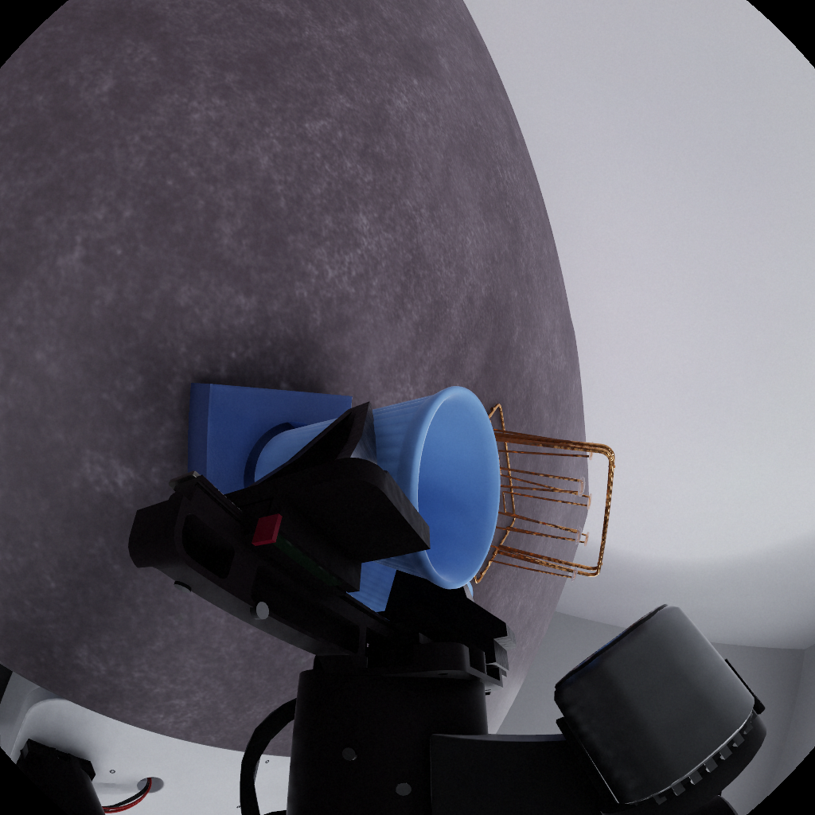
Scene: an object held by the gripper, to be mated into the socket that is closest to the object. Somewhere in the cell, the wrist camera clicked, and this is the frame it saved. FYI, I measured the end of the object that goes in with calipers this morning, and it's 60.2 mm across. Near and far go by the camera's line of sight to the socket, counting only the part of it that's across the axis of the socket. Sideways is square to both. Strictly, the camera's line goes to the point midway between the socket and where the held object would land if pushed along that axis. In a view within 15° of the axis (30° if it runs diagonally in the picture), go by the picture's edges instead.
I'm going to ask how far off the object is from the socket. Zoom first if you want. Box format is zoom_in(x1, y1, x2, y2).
zoom_in(70, 330, 480, 740)
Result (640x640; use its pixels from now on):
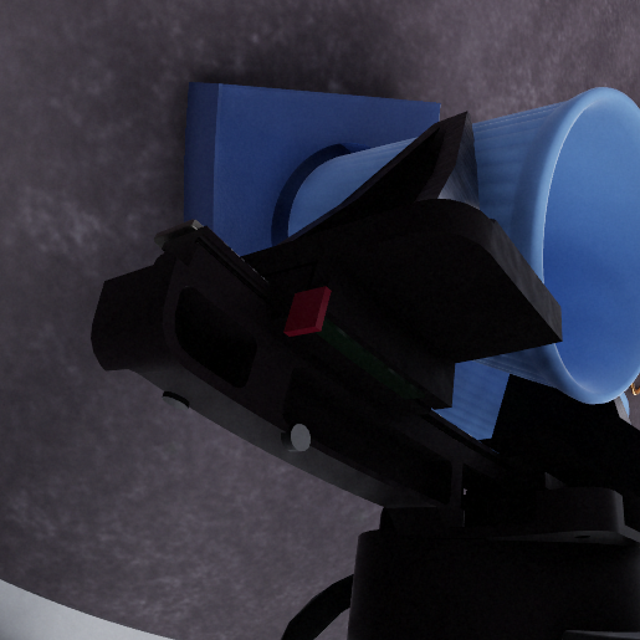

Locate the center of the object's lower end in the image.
[349, 232]

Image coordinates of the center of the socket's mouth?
[346, 227]

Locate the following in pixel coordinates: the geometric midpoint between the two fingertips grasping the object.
[505, 206]

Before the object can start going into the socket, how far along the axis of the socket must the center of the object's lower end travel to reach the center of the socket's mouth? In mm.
6 mm

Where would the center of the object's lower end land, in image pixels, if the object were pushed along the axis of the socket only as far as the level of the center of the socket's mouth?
[339, 228]

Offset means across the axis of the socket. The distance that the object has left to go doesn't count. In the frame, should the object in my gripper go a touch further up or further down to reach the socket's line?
up

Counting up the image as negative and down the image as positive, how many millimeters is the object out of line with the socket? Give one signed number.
+1 mm

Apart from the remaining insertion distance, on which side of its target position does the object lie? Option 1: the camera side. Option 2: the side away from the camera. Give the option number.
1

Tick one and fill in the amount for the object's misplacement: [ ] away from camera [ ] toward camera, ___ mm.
Toward camera, 3 mm

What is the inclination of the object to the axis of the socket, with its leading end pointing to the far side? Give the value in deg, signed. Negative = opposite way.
-1

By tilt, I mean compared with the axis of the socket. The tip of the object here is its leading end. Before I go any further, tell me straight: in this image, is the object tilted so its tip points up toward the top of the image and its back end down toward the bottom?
No
